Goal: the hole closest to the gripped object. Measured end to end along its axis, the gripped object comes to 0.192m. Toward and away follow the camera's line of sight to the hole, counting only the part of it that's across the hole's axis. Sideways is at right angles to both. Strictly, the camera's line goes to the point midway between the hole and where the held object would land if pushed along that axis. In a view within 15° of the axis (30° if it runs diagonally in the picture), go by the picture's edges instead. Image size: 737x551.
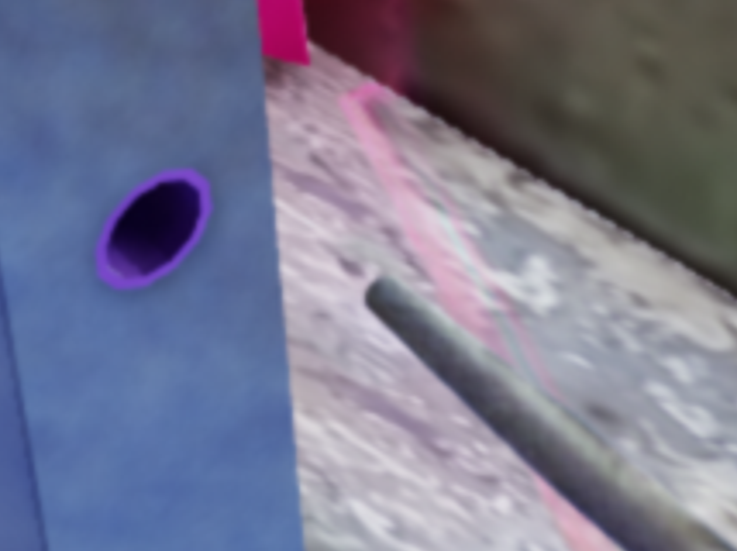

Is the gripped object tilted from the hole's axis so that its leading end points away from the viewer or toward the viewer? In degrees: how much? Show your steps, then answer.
Leading end at (373, 285)
20 mm back along its center line: (586, 470)
If it were straight, that would be at (586, 469)
The difference has a component of 0.5 px away from the viewer
At about 7.84 px/mm, that's 0.5 / 7.84 = 0.1 mm
Its rear end leans asin(0.1 / 20) = 0° that way
Answer: 0 deg
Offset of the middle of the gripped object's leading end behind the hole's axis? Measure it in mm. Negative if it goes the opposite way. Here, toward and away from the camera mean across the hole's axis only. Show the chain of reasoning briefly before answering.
Leading end at (373, 285), hole at (154, 229)
Gap along the axis ≈ 14.4 mm
Pushed straight in, it lands at (236, 166)
Its miss has a component of 19.3 px away from the viewer
Scale that way ≈ 8.55 px/mm
Offset = 19.3 / 8.55 = 2.3 mm
Answer: +2.3
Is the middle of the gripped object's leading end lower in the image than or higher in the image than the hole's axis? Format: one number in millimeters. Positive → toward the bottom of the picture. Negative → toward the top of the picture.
-6.9
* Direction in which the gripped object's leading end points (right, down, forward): [-0.52, -0.50, 0.69]
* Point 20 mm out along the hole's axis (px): (343, 402)
